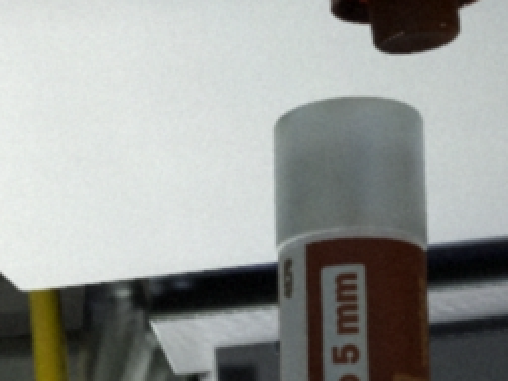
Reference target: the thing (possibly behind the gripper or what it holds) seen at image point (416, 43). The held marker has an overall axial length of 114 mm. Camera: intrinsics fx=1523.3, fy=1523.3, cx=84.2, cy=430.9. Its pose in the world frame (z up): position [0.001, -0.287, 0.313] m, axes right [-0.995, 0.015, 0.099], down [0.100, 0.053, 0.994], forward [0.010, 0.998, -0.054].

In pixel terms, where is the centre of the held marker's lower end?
[347, 124]
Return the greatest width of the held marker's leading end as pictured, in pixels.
150 px
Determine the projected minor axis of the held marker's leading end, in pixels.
56 px
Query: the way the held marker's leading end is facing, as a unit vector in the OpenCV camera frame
[0.01, -0.98, 0.18]
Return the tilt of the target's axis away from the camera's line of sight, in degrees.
74.3°
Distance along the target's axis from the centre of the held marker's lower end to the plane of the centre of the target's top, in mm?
7.4 mm
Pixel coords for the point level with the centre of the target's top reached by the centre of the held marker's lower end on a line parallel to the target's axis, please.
[341, 64]
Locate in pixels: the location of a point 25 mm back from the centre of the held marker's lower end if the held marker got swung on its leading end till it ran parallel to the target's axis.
[370, 330]
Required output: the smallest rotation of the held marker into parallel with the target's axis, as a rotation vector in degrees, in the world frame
[-8, -6, 0]
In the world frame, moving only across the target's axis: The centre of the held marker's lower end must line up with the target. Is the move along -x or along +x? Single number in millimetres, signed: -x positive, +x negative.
+8.1
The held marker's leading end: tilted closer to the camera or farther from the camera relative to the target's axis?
farther
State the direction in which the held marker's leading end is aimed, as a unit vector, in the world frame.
[-0.10, 0.13, -0.99]
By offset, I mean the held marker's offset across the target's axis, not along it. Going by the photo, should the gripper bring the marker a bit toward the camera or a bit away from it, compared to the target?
A bit toward the camera, 3.7 mm.
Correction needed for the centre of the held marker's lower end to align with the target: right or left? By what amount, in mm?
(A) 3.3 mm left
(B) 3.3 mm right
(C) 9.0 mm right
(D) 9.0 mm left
C
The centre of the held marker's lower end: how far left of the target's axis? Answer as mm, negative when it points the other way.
+9.0
